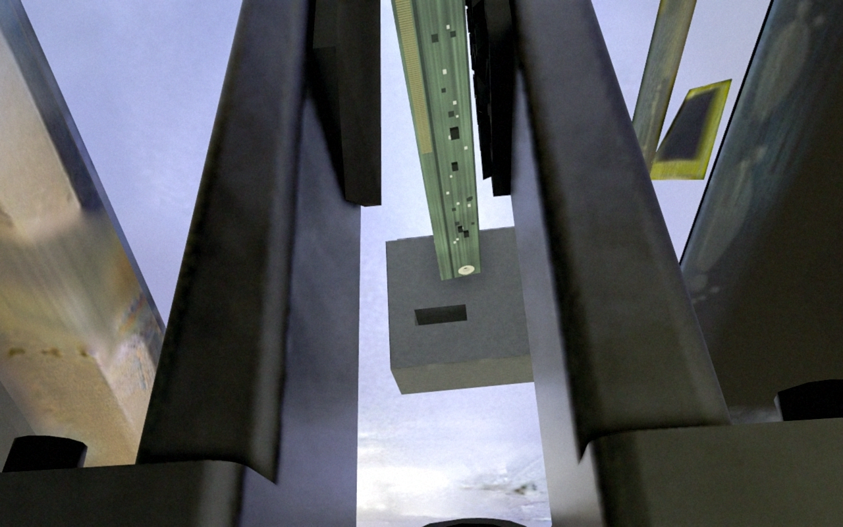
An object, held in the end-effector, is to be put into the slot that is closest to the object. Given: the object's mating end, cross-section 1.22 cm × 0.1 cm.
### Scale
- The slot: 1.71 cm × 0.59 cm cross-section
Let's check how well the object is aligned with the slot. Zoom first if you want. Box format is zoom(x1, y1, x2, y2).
zoom(360, 180, 550, 370)
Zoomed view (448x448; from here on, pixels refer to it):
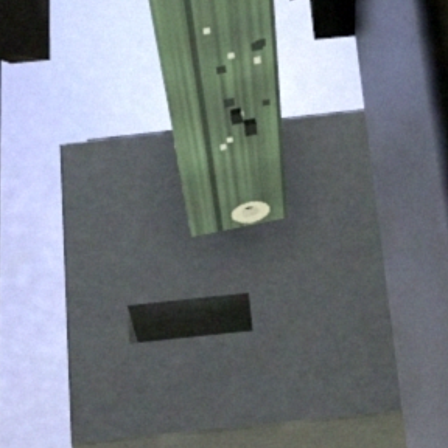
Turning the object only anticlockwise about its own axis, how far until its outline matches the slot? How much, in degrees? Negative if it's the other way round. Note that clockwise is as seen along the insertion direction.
-6
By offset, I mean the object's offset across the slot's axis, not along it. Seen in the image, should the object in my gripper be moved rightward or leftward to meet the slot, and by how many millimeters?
Leftward, 8 mm
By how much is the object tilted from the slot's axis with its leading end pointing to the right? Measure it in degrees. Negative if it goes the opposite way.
0
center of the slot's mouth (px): [189, 318]
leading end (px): [238, 223]
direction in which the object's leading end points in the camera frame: [0.11, 0.49, 0.86]
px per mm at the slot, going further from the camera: 6.5
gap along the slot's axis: 24 mm
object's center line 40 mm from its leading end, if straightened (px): [214, 36]
